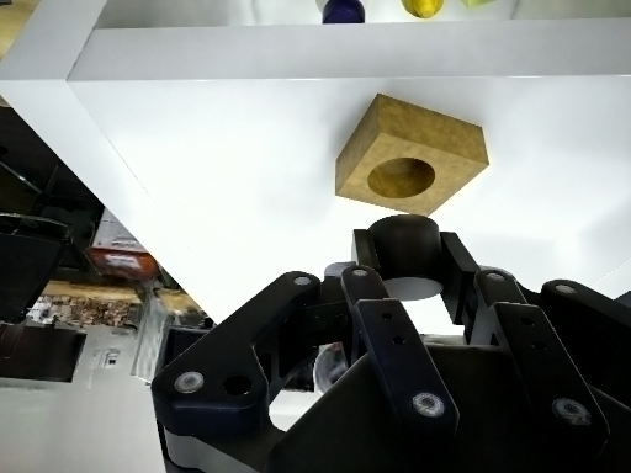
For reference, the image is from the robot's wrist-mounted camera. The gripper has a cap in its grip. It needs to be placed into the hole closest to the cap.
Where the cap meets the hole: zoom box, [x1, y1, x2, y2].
[300, 120, 530, 350]
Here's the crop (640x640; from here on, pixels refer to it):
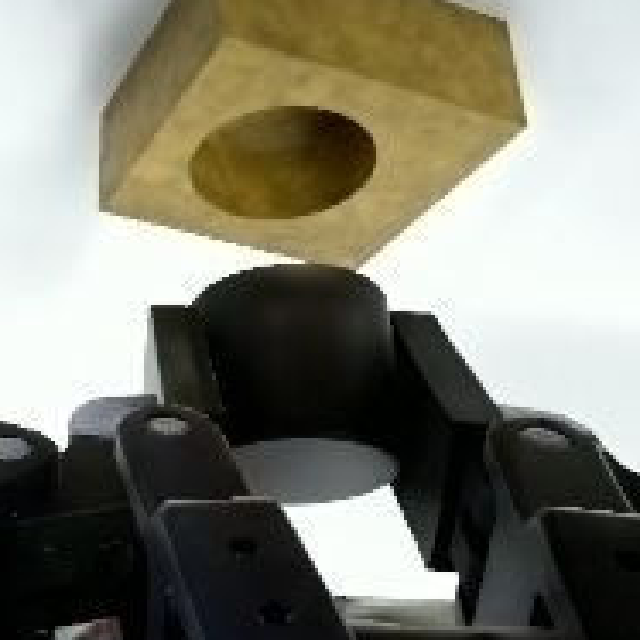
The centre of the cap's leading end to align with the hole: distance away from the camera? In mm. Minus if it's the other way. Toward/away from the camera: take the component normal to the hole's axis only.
5
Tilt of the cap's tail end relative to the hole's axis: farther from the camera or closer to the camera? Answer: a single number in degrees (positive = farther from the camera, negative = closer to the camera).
1.3
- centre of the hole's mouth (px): (281, 167)
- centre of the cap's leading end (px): (285, 311)
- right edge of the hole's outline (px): (378, 158)
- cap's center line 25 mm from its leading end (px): (294, 465)
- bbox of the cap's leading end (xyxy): [186, 260, 387, 355]
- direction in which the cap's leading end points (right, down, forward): [0.05, -0.89, 0.46]
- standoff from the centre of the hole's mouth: 31 mm
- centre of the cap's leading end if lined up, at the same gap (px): (291, 326)
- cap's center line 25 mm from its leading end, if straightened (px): (294, 464)
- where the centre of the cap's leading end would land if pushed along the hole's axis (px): (275, 150)
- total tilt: 1.3°
